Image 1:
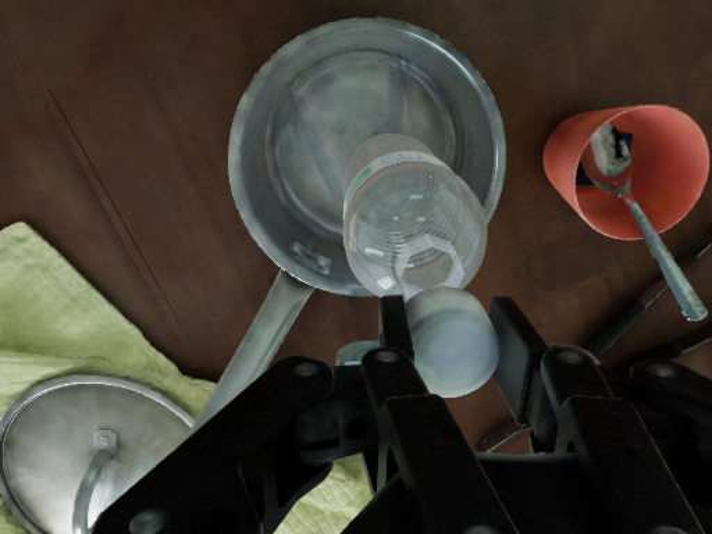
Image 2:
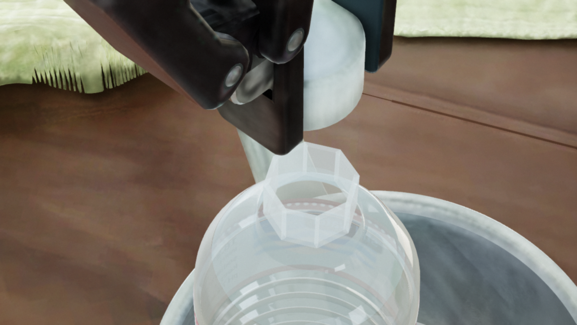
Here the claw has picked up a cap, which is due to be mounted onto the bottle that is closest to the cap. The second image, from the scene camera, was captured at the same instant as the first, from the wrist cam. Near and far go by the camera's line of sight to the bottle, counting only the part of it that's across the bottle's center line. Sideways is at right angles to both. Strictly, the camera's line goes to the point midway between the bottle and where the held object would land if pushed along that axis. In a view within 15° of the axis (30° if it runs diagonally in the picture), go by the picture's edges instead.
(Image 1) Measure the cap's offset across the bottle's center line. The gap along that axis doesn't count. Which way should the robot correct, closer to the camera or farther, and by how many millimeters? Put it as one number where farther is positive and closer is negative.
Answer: -4.6 mm

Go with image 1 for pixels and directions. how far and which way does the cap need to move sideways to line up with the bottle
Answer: 3.7 mm right

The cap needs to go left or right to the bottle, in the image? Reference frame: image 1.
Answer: Right

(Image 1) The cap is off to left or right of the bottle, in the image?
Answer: Left
